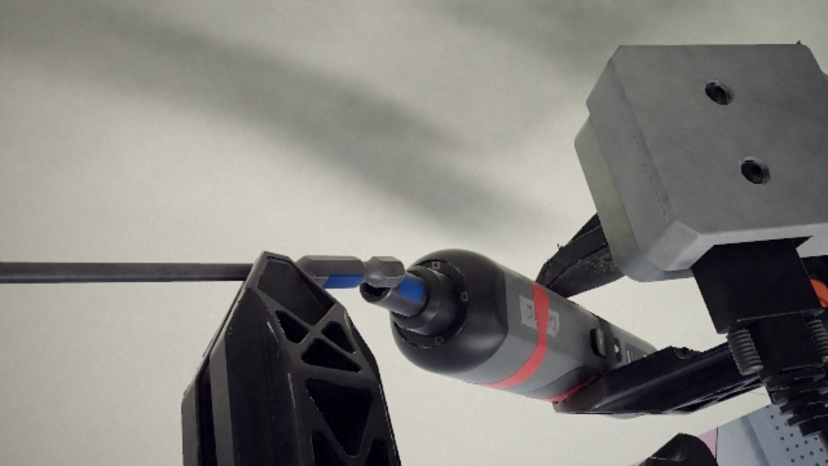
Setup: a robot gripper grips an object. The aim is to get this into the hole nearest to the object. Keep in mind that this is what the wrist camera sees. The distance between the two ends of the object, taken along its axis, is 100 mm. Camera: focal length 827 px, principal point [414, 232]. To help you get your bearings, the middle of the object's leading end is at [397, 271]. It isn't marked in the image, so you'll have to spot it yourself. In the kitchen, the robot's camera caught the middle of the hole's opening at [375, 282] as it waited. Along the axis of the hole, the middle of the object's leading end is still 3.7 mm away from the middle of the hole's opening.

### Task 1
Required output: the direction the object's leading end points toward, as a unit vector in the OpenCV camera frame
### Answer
[0.73, 0.03, 0.68]
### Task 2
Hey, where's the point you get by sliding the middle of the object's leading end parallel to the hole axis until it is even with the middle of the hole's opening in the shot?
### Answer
[406, 275]
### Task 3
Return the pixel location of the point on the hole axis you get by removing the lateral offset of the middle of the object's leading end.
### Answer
[366, 278]
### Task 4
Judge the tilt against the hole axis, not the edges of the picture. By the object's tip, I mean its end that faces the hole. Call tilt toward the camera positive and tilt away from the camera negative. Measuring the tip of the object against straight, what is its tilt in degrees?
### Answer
+9°
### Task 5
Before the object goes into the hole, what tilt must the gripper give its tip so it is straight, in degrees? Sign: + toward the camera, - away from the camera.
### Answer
-9°
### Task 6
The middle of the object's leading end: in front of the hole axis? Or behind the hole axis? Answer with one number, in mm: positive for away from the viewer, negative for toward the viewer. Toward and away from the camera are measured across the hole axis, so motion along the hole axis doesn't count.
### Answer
-7.6
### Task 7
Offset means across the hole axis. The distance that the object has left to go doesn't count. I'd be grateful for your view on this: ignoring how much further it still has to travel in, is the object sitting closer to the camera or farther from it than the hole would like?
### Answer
closer
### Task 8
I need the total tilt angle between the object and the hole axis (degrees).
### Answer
19
